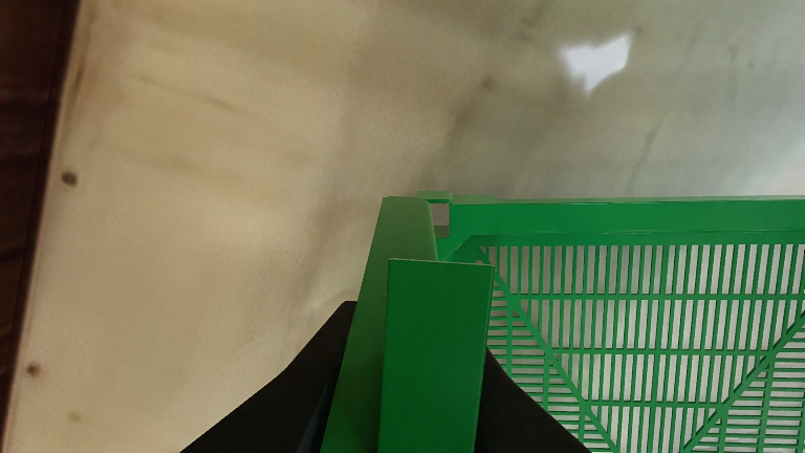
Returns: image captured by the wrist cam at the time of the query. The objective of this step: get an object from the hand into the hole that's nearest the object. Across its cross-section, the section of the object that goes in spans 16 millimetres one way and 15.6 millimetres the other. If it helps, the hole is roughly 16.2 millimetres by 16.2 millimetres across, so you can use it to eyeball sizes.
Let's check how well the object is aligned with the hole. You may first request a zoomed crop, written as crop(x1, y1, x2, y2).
crop(330, 140, 480, 290)
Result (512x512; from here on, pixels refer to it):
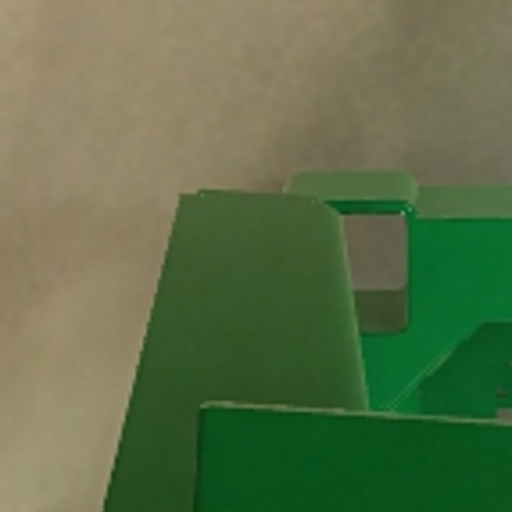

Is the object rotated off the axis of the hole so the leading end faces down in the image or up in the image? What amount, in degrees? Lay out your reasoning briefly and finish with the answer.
Leading end at [258, 253]
50 mm back along its center line: [252, 383]
If it were straight, that would be at [215, 357]
The difference has a component of 25.4 px down in the image
At about 10.04 px/mm, that's 25.4 / 10.04 = 2.5 mm
Its back end leans asin(2.5 / 50) = 3° that way, so its leading end points up in the image
Answer: 3° up

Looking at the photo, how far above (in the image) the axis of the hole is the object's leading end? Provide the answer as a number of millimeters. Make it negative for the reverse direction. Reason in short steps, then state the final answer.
Leading end at [258, 253], hole at [345, 273]
Gap along the axis ≈ 11.2 mm
Pushed straight in, it lands at [265, 236]
Its miss has a component of 35.5 px up in the image
Scale that way ≈ 7.58 px/mm
Offset = 35.5 / 7.58 = 4.7 mm
Answer: 4.7

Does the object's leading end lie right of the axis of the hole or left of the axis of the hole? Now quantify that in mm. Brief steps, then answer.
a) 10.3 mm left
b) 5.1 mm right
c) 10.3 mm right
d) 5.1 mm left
Leading end at [258, 253], hole at [345, 273]
Gap along the axis ≈ 11.2 mm
Pushed straight in, it lands at [265, 236]
Its miss has a component of 79.7 px left
Scale that way ≈ 7.73 px/mm
Offset = 79.7 / 7.73 = 10.3 mm
Answer: a

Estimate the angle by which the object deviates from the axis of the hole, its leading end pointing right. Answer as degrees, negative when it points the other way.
-4

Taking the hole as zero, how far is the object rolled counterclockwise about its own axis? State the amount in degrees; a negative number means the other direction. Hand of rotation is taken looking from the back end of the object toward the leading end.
-6

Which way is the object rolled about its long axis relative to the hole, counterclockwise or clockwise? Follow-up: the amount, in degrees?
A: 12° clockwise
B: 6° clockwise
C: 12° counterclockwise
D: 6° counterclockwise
B

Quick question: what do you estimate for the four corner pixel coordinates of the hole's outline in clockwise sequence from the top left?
[281, 213], [407, 211], [408, 333], [284, 334]

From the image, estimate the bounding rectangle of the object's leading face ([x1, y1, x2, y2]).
[192, 188, 326, 318]

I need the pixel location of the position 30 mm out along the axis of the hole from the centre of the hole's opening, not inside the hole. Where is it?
[335, 329]

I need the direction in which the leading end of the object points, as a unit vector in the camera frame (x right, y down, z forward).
[0.02, -0.27, 0.96]
